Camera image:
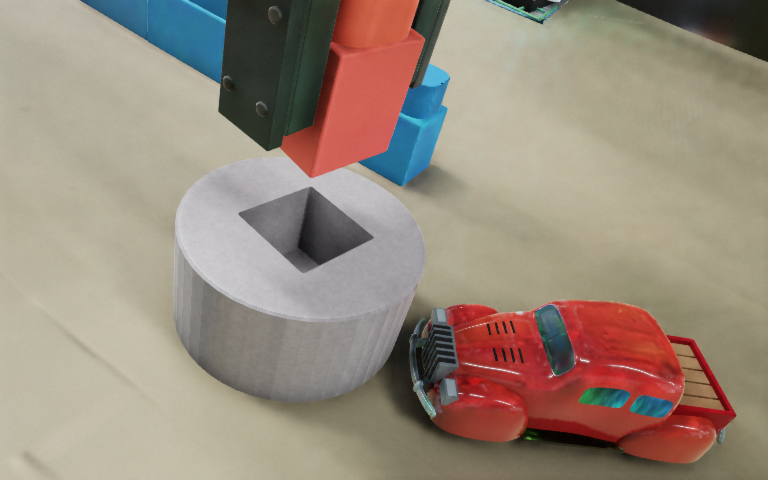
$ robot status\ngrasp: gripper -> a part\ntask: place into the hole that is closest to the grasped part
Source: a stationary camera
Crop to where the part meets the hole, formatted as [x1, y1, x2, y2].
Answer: [50, 0, 490, 440]
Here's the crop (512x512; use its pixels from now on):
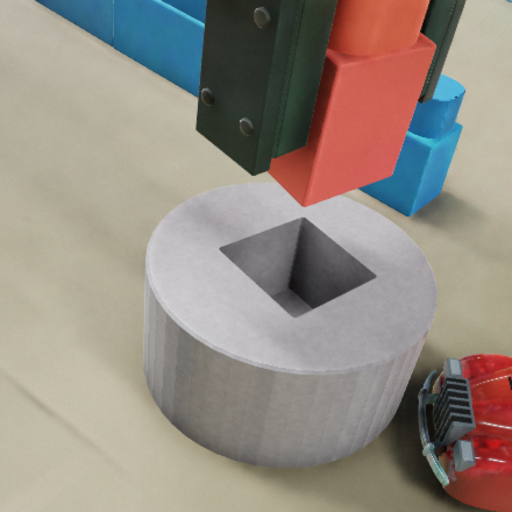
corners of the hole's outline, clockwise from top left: (217, 248), (303, 216), (378, 276), (294, 318)
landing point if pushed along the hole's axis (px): (291, 260)
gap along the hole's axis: 36.4 mm
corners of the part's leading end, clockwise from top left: (228, 133), (320, 110), (393, 176), (303, 208)
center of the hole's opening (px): (299, 262)
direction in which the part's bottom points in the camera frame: [-0.27, 0.68, 0.68]
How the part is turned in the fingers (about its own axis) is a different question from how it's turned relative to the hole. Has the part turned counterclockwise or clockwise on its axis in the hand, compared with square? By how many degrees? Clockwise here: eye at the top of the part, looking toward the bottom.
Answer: clockwise, 7°
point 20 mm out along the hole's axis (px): (310, 208)
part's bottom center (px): (312, 155)
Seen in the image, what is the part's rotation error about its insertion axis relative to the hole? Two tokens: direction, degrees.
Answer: clockwise 2
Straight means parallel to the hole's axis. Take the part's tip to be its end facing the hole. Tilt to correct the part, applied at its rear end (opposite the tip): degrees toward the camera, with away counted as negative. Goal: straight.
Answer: -5°
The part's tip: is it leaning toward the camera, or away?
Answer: away
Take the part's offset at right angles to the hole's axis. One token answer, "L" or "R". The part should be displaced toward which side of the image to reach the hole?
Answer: R
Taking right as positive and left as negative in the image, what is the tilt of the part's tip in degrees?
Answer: -2°
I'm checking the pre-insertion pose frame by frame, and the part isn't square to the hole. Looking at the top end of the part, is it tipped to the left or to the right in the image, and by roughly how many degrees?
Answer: To the right, about 2°
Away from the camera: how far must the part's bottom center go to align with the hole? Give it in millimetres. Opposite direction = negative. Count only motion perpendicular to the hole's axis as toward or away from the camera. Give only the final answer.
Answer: -0.3
